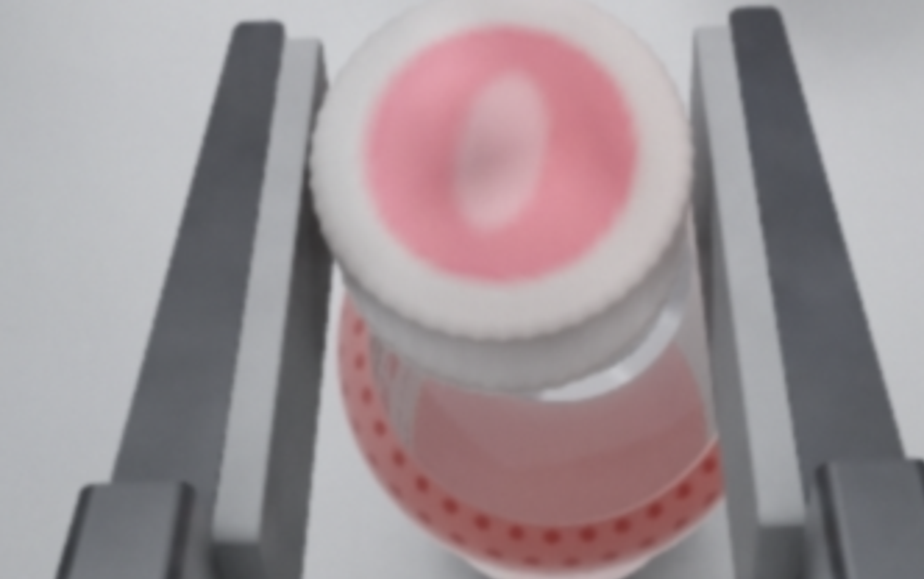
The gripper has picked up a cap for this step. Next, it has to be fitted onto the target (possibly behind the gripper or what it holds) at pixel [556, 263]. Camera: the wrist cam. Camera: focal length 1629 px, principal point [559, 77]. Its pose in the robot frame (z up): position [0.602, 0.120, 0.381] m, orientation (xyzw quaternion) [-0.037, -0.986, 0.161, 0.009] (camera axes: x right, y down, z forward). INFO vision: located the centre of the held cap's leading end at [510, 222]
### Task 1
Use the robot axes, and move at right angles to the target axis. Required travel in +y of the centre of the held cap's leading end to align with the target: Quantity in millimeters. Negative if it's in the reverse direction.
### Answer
-5

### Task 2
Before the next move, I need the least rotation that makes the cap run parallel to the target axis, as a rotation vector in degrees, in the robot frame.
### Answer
[-4, -1, 0]

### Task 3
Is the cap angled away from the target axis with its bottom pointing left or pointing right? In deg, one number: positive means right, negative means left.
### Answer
+1

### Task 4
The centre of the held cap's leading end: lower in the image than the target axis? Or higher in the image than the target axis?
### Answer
Lower

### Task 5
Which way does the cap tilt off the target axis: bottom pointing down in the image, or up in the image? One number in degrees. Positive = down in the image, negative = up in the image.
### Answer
+4

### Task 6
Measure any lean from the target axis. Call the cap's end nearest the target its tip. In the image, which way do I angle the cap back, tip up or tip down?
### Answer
Tip up

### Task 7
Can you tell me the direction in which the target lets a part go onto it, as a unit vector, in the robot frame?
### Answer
[0.00, 0.00, -1.00]

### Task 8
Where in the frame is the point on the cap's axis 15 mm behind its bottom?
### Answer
[503, 163]

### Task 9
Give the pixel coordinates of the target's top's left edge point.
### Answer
[419, 263]

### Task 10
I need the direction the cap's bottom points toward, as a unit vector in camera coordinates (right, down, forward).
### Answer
[0.01, 0.39, 0.92]

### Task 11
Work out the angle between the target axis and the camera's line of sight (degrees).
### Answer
12°

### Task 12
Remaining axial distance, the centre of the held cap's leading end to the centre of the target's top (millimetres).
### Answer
Unclear when looking along the axis: roughly 26 to 46 mm. A look from the side would help.

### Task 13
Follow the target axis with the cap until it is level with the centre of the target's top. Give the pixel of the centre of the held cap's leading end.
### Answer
[519, 311]

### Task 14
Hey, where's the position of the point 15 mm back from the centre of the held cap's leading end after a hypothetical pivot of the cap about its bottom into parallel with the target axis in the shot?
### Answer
[506, 177]
